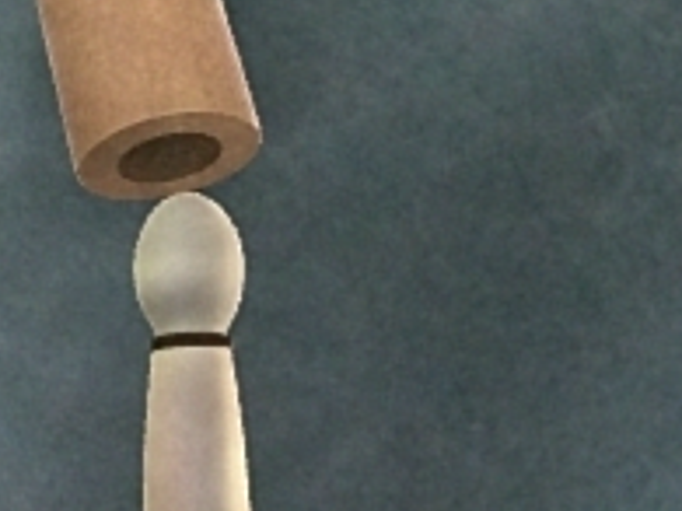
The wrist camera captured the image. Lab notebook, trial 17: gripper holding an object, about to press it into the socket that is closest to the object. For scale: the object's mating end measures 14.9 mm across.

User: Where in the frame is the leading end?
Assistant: [186, 194]
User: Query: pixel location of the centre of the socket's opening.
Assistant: [169, 158]
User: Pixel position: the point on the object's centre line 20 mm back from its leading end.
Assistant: [190, 327]
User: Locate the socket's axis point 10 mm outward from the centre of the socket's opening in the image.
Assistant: [183, 211]
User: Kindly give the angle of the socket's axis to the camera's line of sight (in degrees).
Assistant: 62
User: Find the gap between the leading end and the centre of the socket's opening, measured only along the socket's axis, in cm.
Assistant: 1.22
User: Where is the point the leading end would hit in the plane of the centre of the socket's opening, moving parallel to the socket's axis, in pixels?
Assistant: [169, 125]
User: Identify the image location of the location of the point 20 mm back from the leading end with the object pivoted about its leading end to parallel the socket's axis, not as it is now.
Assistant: [218, 319]
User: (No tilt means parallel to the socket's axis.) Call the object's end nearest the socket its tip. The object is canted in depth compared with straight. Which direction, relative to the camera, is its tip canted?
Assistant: Toward the camera
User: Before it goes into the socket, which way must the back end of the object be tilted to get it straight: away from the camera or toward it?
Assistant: The back end must be tilted 9° toward the camera.
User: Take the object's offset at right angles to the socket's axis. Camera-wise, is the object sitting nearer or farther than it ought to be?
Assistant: nearer
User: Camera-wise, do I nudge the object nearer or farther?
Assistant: farther
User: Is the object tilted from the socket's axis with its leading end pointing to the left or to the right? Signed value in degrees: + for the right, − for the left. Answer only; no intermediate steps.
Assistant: 11
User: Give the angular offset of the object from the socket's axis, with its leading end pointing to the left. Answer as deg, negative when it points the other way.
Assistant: -11
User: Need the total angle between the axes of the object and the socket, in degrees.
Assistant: 14
